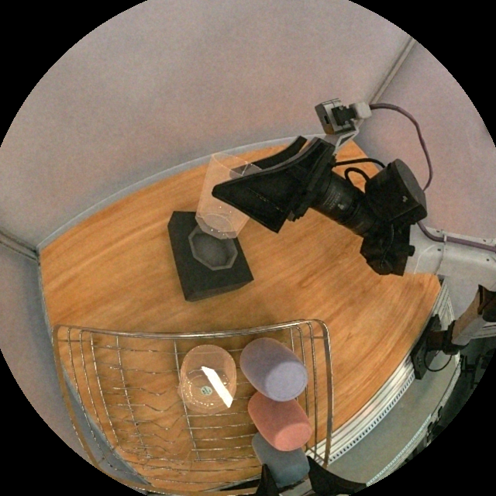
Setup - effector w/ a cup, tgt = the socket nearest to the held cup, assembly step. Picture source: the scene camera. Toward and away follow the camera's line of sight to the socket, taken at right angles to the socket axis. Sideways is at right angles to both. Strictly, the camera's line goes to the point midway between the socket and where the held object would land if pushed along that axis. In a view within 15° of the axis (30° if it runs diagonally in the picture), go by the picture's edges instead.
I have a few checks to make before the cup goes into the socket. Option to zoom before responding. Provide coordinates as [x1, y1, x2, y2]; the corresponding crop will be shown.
[150, 180, 300, 330]
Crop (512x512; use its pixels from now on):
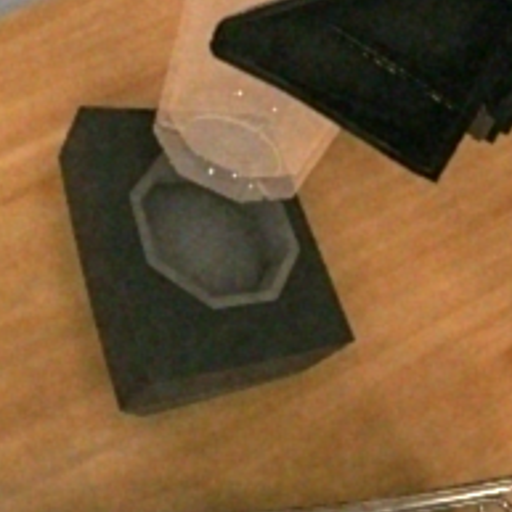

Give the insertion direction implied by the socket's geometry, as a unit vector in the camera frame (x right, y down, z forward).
[-0.56, 0.48, 0.67]

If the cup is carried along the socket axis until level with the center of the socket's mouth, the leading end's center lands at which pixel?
(205, 182)

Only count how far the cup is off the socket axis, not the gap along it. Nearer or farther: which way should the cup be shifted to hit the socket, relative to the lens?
Nearer

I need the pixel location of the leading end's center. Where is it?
(230, 150)

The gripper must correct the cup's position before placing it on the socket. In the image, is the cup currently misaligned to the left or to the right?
To the left

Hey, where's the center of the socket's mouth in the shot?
(218, 223)

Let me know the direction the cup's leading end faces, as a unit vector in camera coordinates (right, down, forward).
[-0.43, 0.70, 0.57]

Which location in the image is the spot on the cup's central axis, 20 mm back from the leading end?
(247, 112)

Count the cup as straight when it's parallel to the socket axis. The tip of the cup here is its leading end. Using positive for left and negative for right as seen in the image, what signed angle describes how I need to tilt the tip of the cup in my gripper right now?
13°

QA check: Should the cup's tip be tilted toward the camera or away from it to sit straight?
The tip should be tilted 10° away from the camera.

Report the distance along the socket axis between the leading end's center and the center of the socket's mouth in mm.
25.0 mm
